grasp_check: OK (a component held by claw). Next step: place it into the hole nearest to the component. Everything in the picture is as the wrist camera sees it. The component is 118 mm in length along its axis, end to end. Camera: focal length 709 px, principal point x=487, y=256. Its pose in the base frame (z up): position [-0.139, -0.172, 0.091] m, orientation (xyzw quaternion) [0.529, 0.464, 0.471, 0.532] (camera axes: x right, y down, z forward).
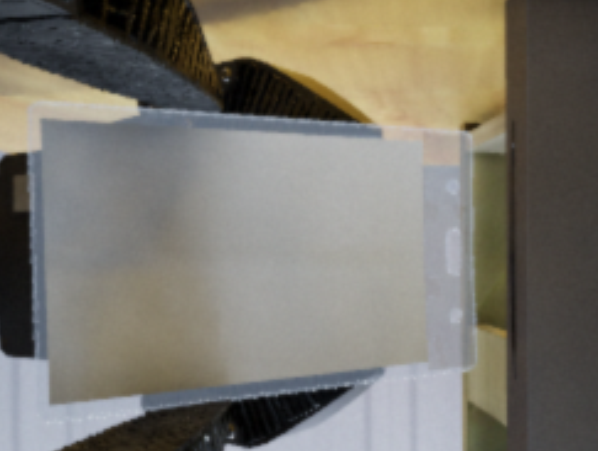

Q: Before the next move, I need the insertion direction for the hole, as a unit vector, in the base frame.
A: [0.44, 0.90, 0.00]

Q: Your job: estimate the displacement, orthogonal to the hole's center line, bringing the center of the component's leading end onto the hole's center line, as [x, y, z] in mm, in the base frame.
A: [19.4, -9.4, -0.2]

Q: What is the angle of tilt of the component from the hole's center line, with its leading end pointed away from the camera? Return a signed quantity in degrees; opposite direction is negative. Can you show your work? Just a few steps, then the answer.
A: If it were straight, the component would be seen about 72° from end-on
It's seen about 60° from end-on
Its back end leans 72 - 60 = 12° closer to the camera, so its leading end points farther from the camera
Answer: 12
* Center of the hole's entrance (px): x=512, y=249
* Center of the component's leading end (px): x=474, y=250
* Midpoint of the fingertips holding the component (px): x=227, y=254
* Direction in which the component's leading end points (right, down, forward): [0.86, -0.03, 0.51]
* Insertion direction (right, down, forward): [0.95, -0.01, 0.32]
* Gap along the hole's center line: 21.0 mm
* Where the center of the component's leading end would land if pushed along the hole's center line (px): x=536, y=250
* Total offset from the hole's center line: 21.6 mm
